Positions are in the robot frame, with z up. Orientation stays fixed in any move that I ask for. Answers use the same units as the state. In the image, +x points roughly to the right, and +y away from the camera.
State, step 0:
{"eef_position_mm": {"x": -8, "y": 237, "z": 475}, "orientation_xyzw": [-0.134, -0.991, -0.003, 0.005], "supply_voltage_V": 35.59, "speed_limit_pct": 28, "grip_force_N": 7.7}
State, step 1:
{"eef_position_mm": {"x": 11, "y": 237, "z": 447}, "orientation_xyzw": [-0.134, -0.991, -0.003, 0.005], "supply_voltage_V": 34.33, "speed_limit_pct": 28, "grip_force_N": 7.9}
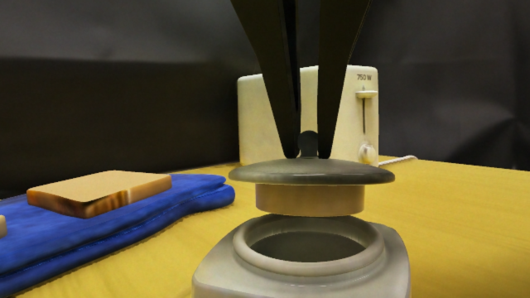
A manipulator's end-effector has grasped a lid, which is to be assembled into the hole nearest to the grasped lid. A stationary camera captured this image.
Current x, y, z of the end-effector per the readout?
{"x": 11, "y": 237, "z": 447}

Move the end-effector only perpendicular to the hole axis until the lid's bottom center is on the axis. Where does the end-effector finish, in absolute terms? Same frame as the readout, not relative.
{"x": 9, "y": 231, "z": 447}

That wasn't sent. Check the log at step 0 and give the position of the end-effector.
{"x": -8, "y": 237, "z": 475}

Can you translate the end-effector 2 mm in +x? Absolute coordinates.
{"x": 13, "y": 237, "z": 447}
